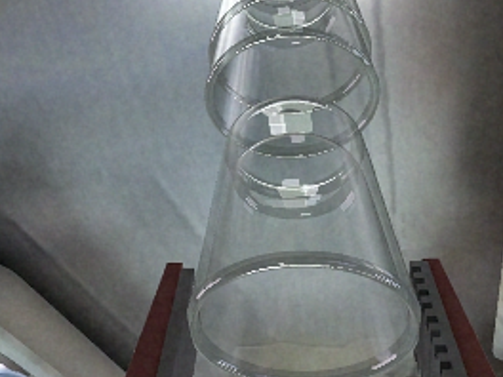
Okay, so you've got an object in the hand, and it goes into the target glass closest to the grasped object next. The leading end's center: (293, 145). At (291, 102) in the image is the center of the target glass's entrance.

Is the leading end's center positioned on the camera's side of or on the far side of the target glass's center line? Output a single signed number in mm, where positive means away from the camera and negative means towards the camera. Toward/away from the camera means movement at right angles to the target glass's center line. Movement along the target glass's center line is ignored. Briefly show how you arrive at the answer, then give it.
Leading end at (293, 145), target glass at (291, 102)
Gap along the axis ≈ 10.1 mm
Pushed straight in, it lands at (292, 121)
Its miss has a component of 18.6 px away from the camera
Scale that way ≈ 2.36 px/mm
Offset = 18.6 / 2.36 = 7.9 mm
Answer: 7.9
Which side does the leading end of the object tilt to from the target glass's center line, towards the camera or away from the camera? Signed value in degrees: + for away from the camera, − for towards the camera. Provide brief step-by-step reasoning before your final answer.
If it were straight, the object would be seen about 48° from end-on
It's seen about 43° from end-on
Its back end leans 48 - 43 = 5° towards the camera, so its leading end points away from the camera
Answer: 5
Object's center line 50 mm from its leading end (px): (301, 293)
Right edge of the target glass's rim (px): (373, 98)
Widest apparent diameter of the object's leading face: 136 px
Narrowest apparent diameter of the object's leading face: 99 px
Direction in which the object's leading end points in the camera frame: [0.05, -0.64, 0.77]
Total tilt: 5°
